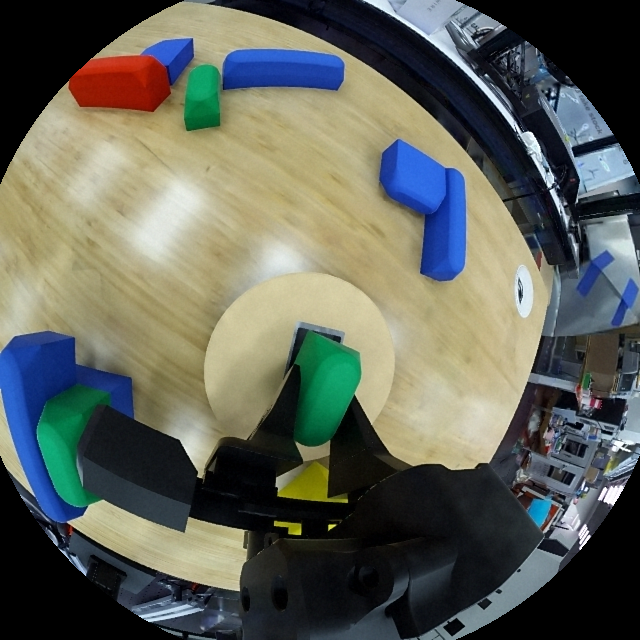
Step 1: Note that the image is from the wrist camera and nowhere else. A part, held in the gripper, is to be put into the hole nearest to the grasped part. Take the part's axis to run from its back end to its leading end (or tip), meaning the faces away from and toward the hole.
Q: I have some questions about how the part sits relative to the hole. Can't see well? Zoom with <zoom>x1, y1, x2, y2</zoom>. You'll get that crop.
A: <zoom>210, 270, 400, 460</zoom>
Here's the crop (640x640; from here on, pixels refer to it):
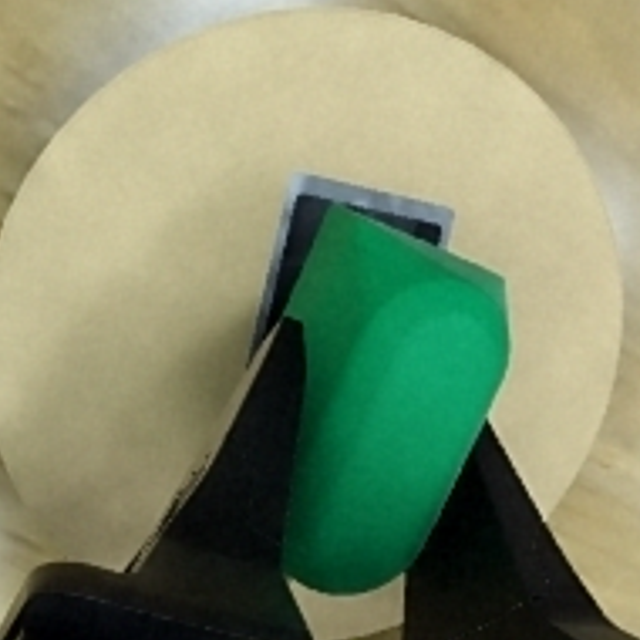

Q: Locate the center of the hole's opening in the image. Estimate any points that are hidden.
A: (336, 359)

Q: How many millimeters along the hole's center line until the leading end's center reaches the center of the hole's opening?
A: 8.3 mm

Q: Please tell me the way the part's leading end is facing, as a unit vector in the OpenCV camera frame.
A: [-0.29, -0.09, 0.95]

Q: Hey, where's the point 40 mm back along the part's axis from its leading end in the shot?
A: (404, 459)

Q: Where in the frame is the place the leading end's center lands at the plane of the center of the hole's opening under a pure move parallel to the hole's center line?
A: (326, 365)

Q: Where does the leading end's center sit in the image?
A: (337, 377)

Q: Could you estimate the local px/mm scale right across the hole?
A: 4.6

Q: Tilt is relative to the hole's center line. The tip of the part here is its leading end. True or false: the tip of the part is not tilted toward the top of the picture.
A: False

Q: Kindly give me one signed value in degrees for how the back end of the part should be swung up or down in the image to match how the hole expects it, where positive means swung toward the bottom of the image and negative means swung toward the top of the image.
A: -1.8°

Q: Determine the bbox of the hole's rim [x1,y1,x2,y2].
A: [229, 191, 443, 505]

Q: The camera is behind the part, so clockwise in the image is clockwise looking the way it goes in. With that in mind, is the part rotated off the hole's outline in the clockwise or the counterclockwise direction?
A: It's rotated off in the clockwise direction.

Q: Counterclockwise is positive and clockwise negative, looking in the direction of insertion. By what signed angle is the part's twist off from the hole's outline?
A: -9.9°

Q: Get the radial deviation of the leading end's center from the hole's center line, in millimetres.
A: 2.4 mm
